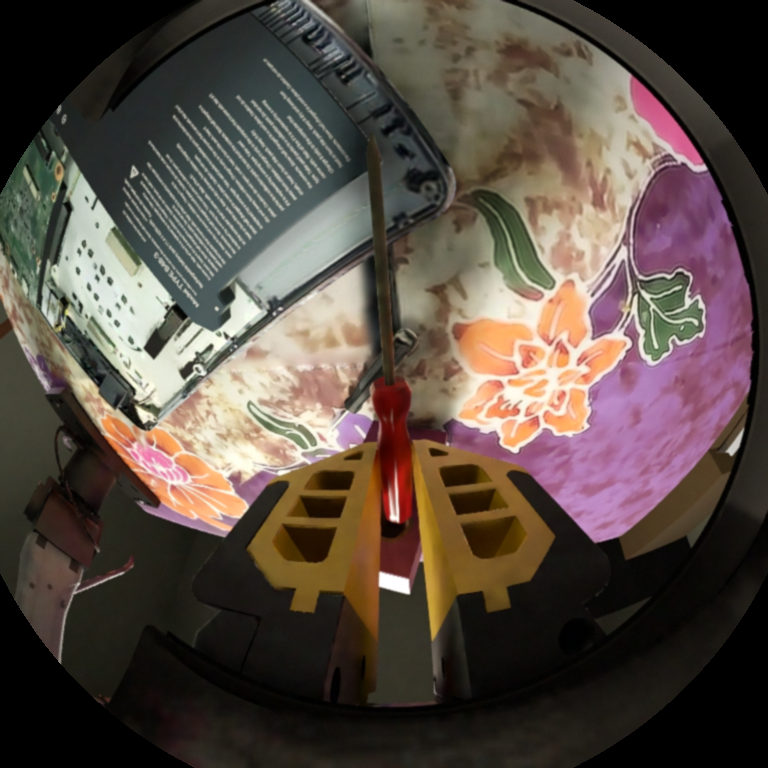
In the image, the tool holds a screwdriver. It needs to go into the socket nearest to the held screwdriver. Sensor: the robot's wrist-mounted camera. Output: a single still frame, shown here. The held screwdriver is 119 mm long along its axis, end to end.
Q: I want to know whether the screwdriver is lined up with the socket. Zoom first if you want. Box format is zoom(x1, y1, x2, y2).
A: zoom(320, 430, 470, 580)
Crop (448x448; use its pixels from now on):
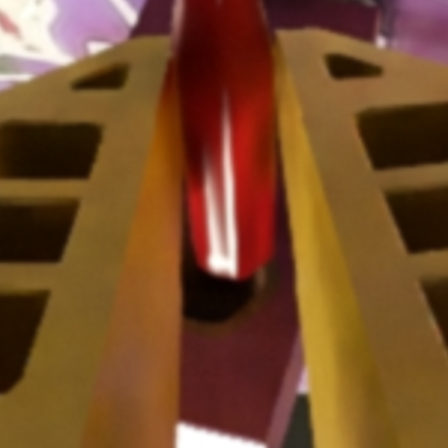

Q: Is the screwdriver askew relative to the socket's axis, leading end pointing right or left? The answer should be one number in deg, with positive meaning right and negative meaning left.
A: -2

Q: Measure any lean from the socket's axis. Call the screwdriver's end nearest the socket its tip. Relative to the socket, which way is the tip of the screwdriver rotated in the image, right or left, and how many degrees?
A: Left, 2 degrees

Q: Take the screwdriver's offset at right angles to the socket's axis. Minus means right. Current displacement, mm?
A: -4 mm

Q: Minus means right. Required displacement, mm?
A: 4 mm

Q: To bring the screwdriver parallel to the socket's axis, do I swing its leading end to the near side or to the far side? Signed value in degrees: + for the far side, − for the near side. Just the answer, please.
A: 9

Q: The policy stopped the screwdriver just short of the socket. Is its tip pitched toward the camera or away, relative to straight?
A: Its tip is pitched toward the camera.

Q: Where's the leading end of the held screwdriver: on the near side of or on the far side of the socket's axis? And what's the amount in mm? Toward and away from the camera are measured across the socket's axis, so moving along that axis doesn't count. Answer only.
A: near side, 3 mm

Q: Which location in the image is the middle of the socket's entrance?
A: (206, 269)

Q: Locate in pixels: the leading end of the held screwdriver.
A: (234, 257)

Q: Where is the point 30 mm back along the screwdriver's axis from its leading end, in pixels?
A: (224, 93)

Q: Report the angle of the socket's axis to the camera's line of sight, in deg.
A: 25°

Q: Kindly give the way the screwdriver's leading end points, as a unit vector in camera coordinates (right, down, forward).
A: [0.07, 0.87, 0.49]

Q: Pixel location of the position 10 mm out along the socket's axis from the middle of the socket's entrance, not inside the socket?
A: (200, 237)

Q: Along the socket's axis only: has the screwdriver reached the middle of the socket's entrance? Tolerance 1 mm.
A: no

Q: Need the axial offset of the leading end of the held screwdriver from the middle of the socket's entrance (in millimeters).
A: 8 mm

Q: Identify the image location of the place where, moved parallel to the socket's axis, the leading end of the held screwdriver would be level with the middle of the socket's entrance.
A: (237, 283)

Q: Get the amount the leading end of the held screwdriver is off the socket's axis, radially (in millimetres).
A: 5 mm
